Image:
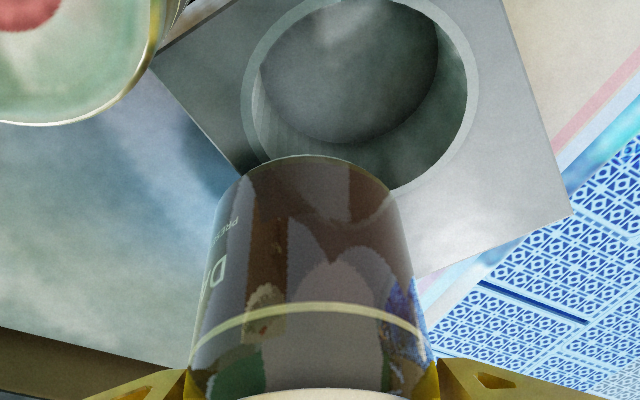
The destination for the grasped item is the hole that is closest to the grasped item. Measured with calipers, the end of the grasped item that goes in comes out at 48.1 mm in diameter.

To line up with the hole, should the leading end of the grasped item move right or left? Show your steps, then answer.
Leading end at x=307, y=219, hole at x=359, y=111
Gap along the axis ≈ 4.4 mm
Pushed straight in, it lands at x=307, y=209
Its miss has a component of 62.2 px left
Scale that way ≈ 3.92 px/mm
Offset = 62.2 / 3.92 = 15.9 mm
Answer: right
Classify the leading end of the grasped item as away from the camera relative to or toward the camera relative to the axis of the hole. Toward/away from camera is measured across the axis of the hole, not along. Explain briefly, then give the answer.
Leading end at x=307, y=219, hole at x=359, y=111
Gap along the axis ≈ 4.4 mm
Pushed straight in, it lands at x=307, y=209
Its miss has a component of 91.1 px away from the camera
Scale that way ≈ 3.29 px/mm
Offset = 91.1 / 3.29 = 27.7 mm
Answer: away
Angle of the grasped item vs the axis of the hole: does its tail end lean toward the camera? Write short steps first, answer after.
Leading end at x=307, y=219
30 mm back along its center line: x=310, y=316
If it were straight, that would be at x=309, y=308
The difference has a component of 8.8 px away from the camera
At about 3.0 px/mm, that's 8.8 / 3.0 = 2.9 mm
Its tail end leans asin(2.9 / 30) = 6° that way, so its leading end points toward the camera
Answer: no
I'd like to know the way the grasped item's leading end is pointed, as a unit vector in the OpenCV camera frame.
[-0.04, -0.68, 0.73]
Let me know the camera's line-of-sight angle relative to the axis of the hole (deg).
28
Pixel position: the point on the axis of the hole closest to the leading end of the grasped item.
x=361, y=120
